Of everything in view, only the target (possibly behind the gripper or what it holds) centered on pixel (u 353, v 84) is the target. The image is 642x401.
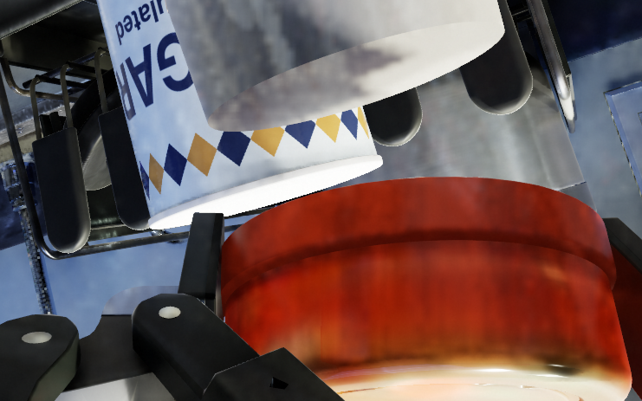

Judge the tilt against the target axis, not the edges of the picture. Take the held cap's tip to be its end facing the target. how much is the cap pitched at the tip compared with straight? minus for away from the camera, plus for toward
-24°
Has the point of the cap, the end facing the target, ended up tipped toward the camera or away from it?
Away from it
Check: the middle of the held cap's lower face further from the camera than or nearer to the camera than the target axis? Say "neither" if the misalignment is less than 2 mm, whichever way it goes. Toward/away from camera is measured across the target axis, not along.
further
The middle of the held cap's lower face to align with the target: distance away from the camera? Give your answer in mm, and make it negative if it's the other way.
-4.8
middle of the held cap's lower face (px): (404, 257)
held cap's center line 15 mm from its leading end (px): (413, 331)
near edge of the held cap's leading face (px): (397, 173)
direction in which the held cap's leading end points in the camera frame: [-0.01, -0.86, 0.52]
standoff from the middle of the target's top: 36.5 mm
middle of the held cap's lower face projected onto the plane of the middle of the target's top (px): (353, 89)
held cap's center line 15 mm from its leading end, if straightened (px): (427, 330)
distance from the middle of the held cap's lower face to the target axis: 4.8 mm
